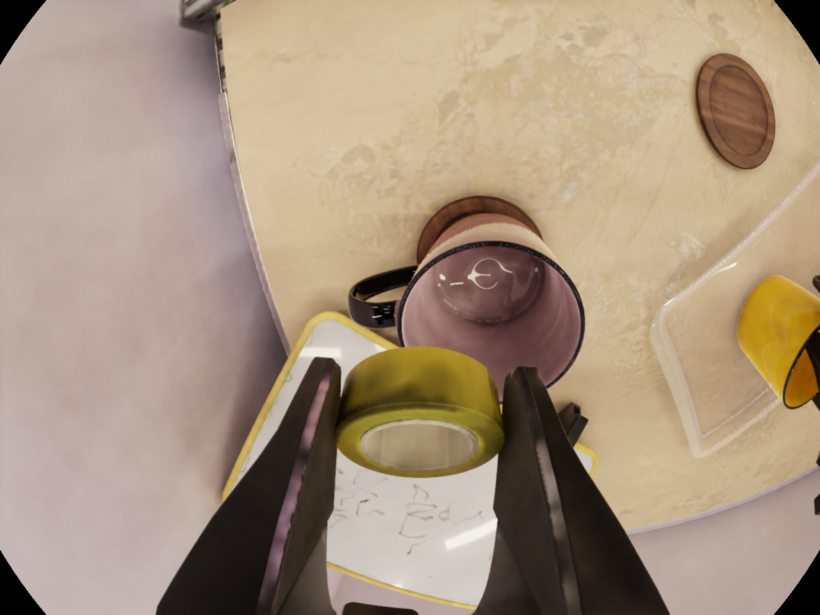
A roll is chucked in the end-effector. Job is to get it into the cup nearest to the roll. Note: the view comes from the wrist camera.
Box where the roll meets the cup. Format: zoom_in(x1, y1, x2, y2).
zoom_in(360, 60, 800, 500)
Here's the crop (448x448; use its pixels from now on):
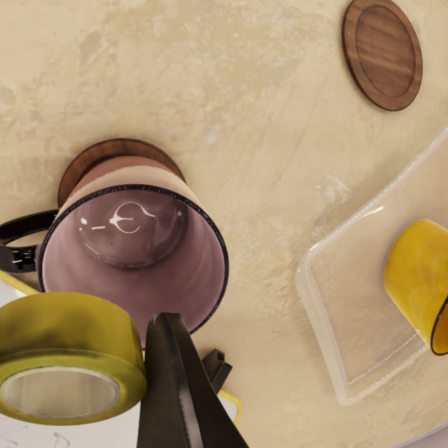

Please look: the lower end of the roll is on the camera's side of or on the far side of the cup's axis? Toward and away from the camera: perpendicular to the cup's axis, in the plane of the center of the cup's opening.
Camera's side

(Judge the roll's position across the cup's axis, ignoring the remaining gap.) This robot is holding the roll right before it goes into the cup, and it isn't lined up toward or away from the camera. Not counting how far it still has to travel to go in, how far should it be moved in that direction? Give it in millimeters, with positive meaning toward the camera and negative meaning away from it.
-10.2 mm

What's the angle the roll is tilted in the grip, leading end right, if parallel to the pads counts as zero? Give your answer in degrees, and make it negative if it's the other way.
-0.3

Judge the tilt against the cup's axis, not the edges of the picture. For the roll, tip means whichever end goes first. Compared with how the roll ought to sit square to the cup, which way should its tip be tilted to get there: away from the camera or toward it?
Away from the camera

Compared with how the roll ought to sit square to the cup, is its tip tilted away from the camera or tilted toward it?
Toward it

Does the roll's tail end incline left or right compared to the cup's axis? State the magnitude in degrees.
Right, 9.3°
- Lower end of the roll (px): [60, 344]
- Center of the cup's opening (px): [133, 280]
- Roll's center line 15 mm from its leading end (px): [60, 388]
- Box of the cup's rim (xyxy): [43, 191, 223, 347]
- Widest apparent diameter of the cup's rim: 181 px
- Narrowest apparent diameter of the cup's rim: 156 px
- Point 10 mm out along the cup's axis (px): [134, 292]
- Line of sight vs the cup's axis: 31.6°
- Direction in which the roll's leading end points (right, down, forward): [0.03, -0.64, 0.77]
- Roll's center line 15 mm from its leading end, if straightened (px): [51, 381]
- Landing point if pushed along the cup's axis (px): [83, 255]
